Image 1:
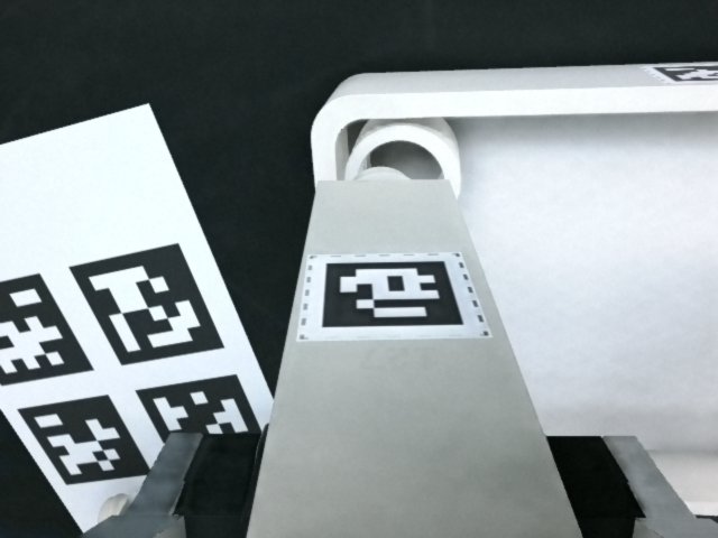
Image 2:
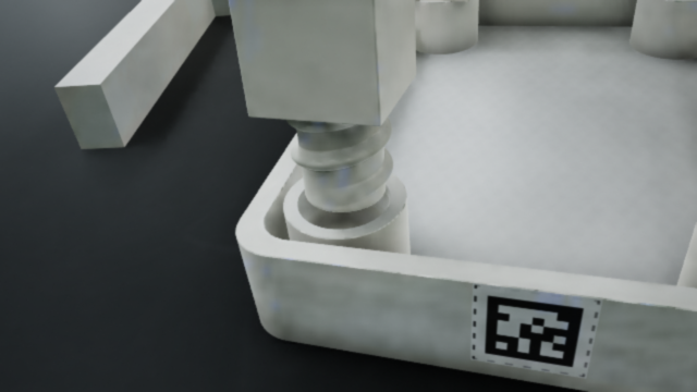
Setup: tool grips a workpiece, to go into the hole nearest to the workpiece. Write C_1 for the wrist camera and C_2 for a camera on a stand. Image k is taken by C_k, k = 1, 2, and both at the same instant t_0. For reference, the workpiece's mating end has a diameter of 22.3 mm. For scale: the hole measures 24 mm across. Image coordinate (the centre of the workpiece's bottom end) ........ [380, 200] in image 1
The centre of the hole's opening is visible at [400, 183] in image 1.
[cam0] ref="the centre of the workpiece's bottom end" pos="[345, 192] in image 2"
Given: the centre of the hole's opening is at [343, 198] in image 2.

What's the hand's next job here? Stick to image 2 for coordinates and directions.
Tilt the workpiece's tail end 2° to the left and 6° nearer to the camera, pivoting on its leading end. Move the workpiece 1 mm to the left and 6 mm further from the camera. Then push it straight in.
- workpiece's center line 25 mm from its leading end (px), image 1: [383, 238]
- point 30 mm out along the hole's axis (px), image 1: [392, 226]
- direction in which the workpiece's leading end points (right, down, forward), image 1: [0.01, -0.46, 0.89]
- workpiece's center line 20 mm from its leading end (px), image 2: [338, 118]
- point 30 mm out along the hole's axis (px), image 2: [329, 96]
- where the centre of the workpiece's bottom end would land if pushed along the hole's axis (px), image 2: [348, 211]
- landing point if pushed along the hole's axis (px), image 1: [382, 192]

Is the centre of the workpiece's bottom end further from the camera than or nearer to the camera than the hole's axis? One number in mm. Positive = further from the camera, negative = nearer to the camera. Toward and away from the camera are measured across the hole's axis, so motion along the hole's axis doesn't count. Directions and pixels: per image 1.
4

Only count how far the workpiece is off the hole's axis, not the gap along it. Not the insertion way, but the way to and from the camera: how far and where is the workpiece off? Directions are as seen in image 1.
4 mm too far from the camera
